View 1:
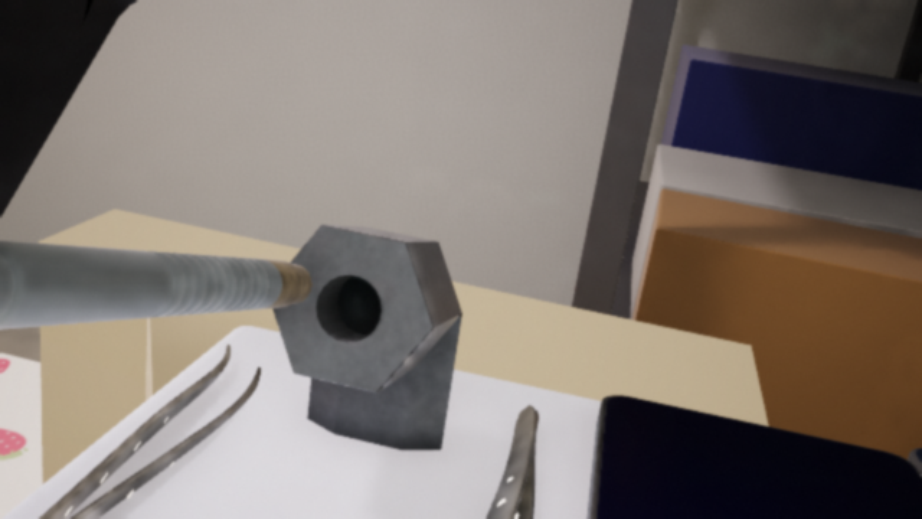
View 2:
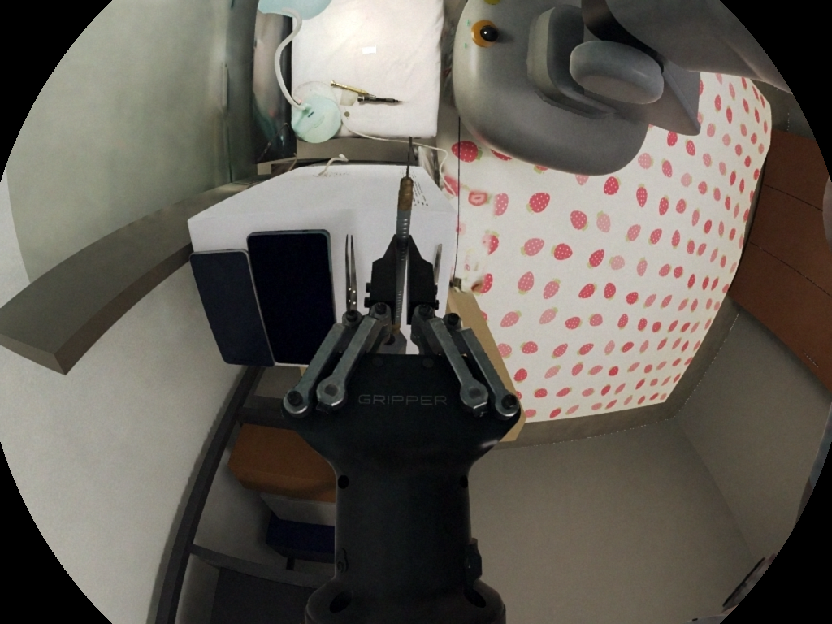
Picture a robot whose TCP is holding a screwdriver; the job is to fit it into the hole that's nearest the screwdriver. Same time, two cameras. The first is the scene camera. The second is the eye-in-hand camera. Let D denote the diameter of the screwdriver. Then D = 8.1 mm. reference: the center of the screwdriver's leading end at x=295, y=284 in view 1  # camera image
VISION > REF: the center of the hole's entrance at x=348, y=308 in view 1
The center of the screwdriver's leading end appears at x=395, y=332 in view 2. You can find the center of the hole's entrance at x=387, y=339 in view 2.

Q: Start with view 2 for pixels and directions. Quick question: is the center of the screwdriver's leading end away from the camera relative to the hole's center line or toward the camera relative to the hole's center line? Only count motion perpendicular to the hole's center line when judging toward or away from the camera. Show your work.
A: View 2: leading end at x=395, y=332, hole at x=387, y=339
View 1: leading end at x=295, y=284, hole at x=348, y=308
Let g be the gap along the axis, d the offset away from view 2's camera, and s the offset to the right in view 2
s ≈ 6.3 mm
In view 2 it looks 6.1 mm out along the axis: 0.6 g + 0.8 d - 0.02 s = 6.1
In view 1 it looks -6.8 mm across the axis (down is positive): 0.89 d - 0.45 s = -6.8
Solving: g = 16.3 mm, d = -4.5 mm
Answer: toward
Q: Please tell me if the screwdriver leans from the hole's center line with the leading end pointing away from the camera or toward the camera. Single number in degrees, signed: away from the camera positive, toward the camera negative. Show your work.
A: If it were straight, the screwdriver would be seen about 38° from end-on
It's seen about 36° from end-on
Its back end leans 38 - 36 = 2° toward the camera, so its leading end points away from the camera
Answer: 2
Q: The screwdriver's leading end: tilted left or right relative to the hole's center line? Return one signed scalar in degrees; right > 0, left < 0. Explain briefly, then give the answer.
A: Leading end at x=395, y=332
50 mm back along its center line: x=398, y=292
If it were straight, that would be at x=397, y=289
The difference has a component of 0.5 px right
At about 1.37 px/mm, that's 0.5 / 1.37 = 0.4 mm
Its back end leans asin(0.4 / 50) = 0° that way
Answer: 0
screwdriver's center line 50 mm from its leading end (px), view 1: x=162, y=284
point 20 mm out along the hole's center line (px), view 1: x=317, y=317
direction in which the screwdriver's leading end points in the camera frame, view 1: [0.15, 0.03, 0.99]
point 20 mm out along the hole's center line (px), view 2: x=388, y=325
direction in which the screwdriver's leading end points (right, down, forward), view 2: [-0.09, 0.63, 0.77]
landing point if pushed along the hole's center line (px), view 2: x=394, y=343
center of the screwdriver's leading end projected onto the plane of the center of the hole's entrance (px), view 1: x=322, y=280
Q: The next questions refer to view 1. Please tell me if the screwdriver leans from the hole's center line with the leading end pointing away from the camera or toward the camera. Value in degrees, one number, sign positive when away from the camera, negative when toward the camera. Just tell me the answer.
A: 1
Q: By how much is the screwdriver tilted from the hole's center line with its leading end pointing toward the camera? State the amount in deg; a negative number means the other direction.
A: -1
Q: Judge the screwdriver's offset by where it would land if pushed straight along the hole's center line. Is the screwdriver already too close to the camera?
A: No
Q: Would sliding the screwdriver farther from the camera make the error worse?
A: Yes
